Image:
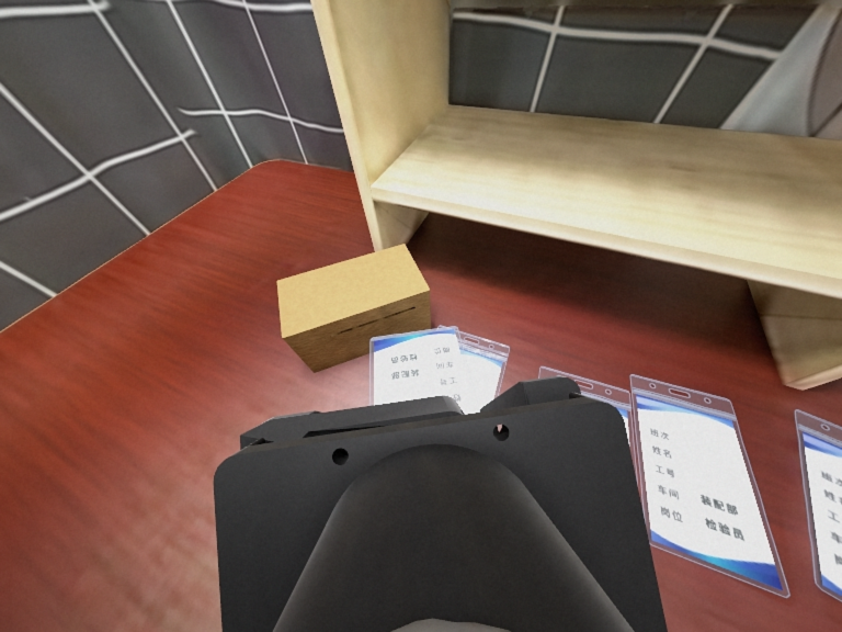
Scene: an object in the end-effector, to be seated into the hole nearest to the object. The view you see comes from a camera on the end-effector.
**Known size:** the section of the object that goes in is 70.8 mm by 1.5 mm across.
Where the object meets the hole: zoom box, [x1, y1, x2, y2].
[300, 220, 540, 460]
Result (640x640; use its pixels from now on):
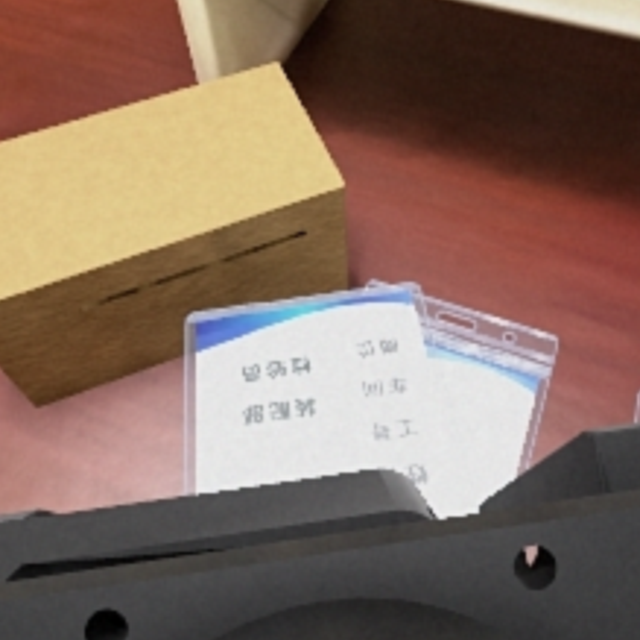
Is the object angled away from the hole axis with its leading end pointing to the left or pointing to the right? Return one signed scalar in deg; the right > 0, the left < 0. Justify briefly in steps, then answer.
Leading end at (302, 297)
50 mm back along its center line: (322, 452)
If it were straight, that would be at (368, 446)
The difference has a component of 45.8 px to the left
At about 3.89 px/mm, that's 45.8 / 3.89 = 11.8 mm
Its back end leans asin(11.8 / 50) = 14° that way, so its leading end points to the right
=> +14
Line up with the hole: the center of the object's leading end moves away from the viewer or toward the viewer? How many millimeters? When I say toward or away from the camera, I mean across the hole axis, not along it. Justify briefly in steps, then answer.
Leading end at (302, 297), hole at (196, 269)
Gap along the axis ≈ 20.5 mm
Pushed straight in, it lands at (280, 246)
Its miss has a component of 9.4 px away from the viewer
Scale that way ≈ 1.92 px/mm
Offset = 9.4 / 1.92 = 4.9 mm
=> Toward, 4.9 mm
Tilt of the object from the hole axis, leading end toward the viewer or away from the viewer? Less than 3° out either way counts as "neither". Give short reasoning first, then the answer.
If it were straight, the object would be seen about 58° from end-on
It's seen about 52° from end-on
Its back end leans 58 - 52 = 6° toward the viewer, so its leading end points away from the viewer
=> Away
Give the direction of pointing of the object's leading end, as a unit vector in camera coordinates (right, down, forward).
[-0.12, -0.75, 0.66]
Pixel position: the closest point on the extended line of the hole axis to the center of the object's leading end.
(215, 323)
